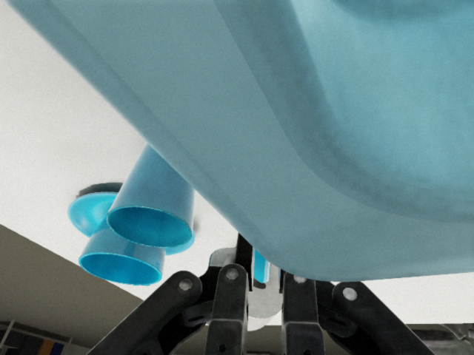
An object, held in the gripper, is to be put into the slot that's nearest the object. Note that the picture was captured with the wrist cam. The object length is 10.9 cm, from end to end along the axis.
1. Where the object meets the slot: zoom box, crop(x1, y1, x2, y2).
crop(230, 220, 330, 320)
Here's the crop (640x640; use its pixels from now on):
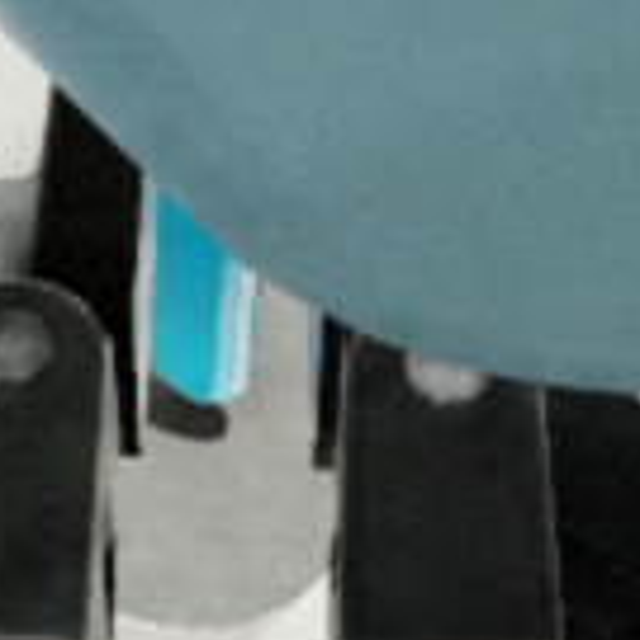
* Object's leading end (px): [199, 393]
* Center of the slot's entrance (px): [172, 407]
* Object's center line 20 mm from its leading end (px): [203, 327]
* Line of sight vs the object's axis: 20°
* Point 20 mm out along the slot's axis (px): [207, 351]
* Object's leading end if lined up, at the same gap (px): [198, 366]

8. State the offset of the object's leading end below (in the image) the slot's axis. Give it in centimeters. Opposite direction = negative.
0.32

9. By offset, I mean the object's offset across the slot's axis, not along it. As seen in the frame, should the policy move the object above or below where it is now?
Above

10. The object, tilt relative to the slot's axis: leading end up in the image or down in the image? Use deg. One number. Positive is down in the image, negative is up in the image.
1

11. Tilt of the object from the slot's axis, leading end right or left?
Right

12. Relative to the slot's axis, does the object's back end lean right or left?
Left
